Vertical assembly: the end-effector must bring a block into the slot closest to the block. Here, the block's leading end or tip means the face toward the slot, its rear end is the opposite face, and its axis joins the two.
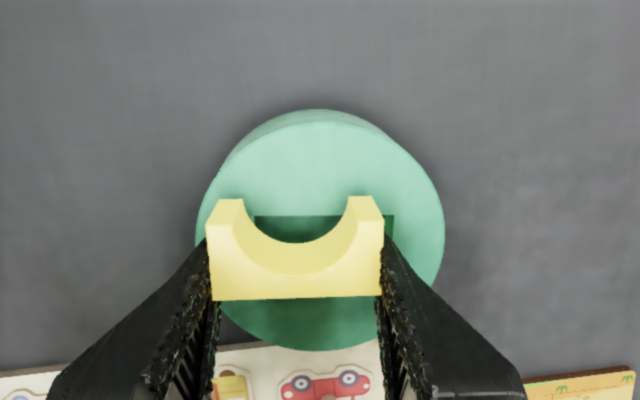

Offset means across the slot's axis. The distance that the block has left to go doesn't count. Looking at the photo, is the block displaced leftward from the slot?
Yes

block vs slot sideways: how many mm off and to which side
9.7 mm, left

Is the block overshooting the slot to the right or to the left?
left

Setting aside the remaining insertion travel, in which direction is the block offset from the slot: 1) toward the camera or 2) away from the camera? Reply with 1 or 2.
1

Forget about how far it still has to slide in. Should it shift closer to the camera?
No

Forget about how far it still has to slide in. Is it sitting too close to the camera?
Yes
